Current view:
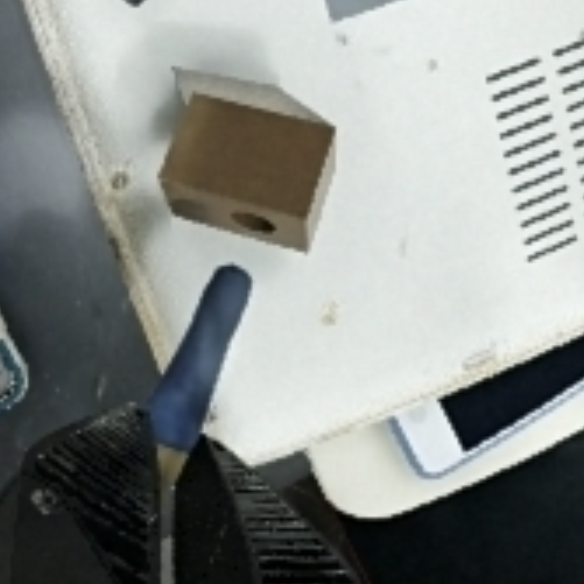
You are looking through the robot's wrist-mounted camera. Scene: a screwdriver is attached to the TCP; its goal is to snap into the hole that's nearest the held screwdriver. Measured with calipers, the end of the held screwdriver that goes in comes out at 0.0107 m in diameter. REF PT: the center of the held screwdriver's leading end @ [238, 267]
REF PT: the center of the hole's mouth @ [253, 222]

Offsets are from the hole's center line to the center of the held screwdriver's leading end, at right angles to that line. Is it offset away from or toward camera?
Toward

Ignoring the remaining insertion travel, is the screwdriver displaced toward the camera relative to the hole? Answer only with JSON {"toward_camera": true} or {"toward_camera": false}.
{"toward_camera": true}

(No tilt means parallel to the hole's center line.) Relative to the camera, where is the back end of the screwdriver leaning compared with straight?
Away from the camera

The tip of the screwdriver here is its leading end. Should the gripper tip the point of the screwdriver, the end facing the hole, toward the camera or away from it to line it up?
Away from it

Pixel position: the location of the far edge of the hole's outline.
[250, 229]

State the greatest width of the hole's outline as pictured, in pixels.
47 px

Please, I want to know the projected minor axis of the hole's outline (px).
16 px

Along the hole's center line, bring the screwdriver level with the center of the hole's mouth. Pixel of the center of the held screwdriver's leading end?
[260, 205]

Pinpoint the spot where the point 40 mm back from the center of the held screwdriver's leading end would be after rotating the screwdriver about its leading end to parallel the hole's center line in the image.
[178, 428]
